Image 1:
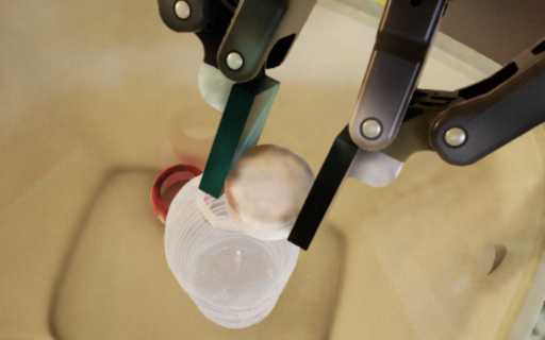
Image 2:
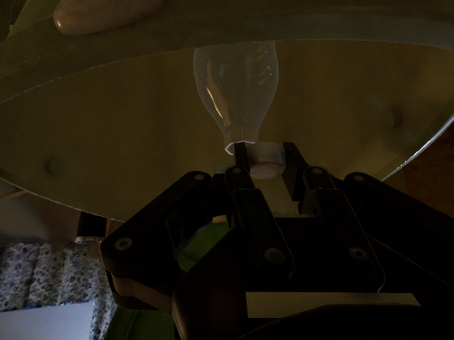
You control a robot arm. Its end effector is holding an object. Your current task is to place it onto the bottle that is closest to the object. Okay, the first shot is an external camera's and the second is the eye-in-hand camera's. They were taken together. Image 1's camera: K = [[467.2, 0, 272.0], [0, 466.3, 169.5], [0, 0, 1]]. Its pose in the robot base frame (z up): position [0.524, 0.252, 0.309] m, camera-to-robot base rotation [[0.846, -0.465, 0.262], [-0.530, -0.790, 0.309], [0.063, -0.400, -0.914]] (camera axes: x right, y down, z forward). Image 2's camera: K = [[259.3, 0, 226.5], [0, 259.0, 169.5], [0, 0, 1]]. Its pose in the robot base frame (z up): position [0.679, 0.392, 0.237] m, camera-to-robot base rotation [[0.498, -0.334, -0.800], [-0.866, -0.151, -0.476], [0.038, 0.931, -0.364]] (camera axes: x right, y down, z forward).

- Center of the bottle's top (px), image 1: [229, 190]
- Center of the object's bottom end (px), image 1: [268, 200]
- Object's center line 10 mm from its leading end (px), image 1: [270, 187]
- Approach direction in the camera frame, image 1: [-0.06, 0.40, 0.91]
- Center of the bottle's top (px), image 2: [241, 148]
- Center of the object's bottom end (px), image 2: [262, 151]
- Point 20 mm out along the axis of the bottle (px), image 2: [243, 176]
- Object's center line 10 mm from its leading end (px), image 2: [263, 165]
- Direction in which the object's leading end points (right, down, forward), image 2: [0.00, -0.91, 0.42]
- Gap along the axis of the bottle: 3.7 mm
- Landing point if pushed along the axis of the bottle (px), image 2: [262, 146]
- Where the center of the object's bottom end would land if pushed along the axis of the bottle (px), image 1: [267, 204]
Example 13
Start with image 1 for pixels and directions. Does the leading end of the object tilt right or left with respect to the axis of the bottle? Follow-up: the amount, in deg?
0°
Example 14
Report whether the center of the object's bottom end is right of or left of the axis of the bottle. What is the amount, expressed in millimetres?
13.1 mm right
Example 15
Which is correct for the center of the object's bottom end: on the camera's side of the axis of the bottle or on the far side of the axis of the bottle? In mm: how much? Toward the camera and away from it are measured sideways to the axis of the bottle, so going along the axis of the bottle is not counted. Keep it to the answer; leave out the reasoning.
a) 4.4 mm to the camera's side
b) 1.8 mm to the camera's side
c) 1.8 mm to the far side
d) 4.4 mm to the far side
a
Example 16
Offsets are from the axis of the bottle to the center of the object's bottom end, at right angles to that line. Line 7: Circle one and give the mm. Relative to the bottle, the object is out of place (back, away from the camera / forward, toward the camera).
Forward, toward the camera, 4.4 mm
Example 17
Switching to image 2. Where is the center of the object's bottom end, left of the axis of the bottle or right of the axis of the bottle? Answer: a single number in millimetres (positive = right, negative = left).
13.8
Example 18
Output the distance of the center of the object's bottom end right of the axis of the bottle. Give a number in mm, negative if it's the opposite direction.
13.8
